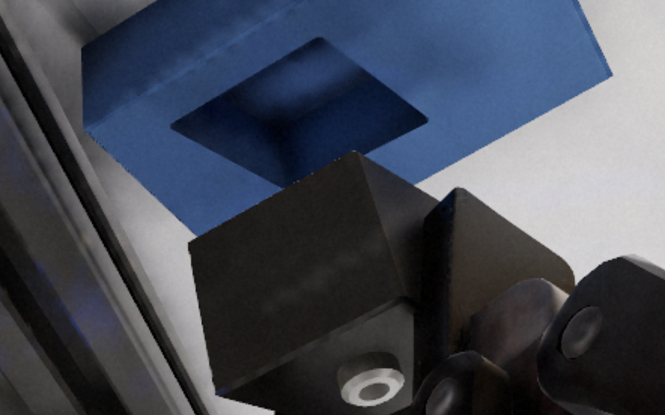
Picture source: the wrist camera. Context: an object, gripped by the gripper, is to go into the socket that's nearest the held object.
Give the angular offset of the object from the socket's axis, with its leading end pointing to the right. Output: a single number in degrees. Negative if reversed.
-2
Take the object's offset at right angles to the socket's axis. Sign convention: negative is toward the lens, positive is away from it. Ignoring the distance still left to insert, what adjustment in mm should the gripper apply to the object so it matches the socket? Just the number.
1
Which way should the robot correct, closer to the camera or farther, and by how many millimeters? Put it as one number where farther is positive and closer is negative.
+1 mm
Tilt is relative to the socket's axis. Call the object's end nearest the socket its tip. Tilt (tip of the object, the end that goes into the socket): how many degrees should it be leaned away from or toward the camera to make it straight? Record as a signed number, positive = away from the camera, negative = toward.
6°
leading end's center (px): (330, 227)
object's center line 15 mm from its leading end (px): (355, 313)
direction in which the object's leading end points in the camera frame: [-0.26, -0.76, 0.60]
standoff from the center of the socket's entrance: 25 mm
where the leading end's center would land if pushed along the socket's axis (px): (303, 119)
